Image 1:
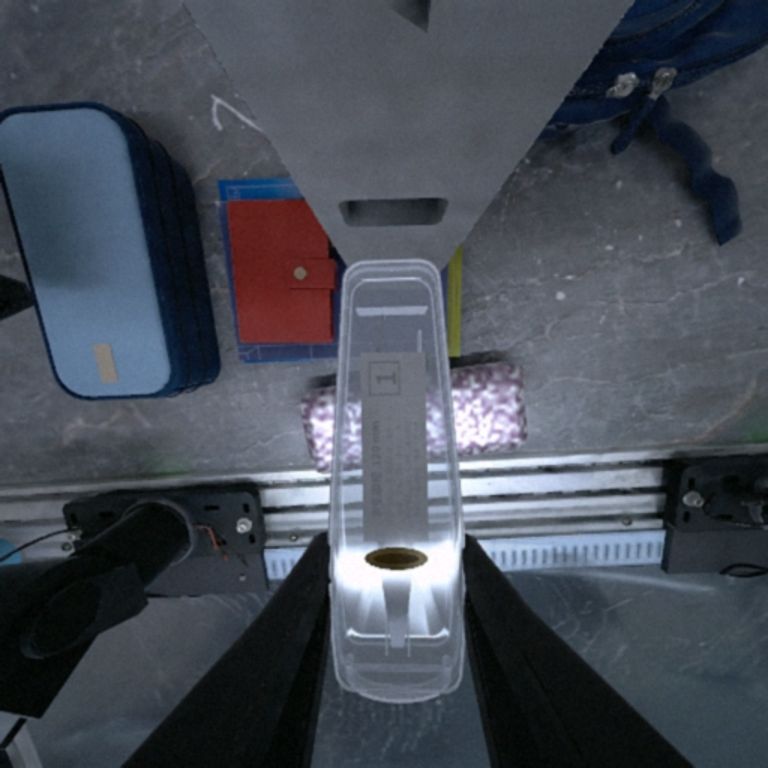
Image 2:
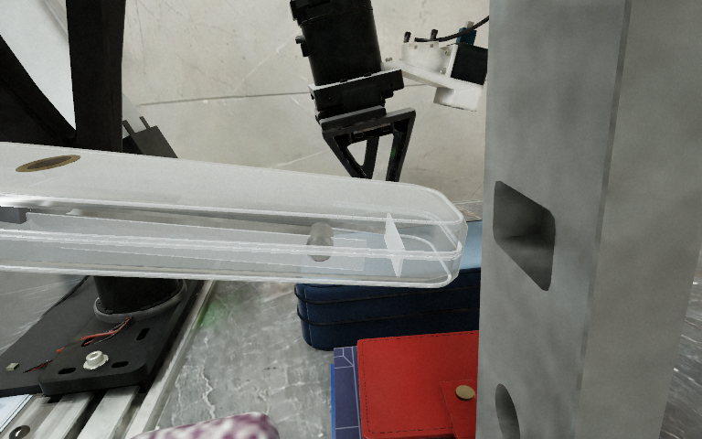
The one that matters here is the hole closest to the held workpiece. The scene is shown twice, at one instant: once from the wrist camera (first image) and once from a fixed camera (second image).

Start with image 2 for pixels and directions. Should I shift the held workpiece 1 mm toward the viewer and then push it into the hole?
No. Tilt the held workpiece's rear end 9.2 deg toward the bottom of the picture and 4.5 deg away from the viewer, pivoting on its leading end. Then make that move, and guide it straight in.
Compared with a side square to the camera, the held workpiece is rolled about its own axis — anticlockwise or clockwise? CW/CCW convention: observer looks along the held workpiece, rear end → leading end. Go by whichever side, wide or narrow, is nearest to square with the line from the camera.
clockwise
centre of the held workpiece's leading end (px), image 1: (391, 267)
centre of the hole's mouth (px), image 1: (393, 214)
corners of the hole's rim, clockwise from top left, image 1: (335, 200), (451, 197), (439, 224), (346, 227)
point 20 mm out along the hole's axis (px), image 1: (393, 279)
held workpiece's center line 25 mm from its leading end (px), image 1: (392, 341)
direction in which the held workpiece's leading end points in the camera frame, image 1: [-0.02, -1.00, 0.01]
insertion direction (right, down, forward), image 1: [-0.01, -0.99, -0.17]
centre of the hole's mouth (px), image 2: (518, 229)
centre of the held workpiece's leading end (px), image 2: (450, 233)
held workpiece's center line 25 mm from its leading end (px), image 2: (348, 224)
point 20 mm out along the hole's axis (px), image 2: (436, 236)
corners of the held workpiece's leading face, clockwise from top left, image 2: (442, 188), (474, 220), (460, 287), (432, 242)
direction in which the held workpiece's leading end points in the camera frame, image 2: [0.99, 0.08, 0.08]
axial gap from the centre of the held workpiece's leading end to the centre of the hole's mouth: 16 mm
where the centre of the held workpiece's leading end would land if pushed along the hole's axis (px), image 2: (517, 227)
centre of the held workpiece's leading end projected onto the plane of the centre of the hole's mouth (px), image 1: (390, 213)
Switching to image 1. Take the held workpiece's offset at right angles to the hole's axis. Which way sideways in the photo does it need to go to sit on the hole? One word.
right
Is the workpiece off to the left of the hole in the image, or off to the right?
It's off to the left.
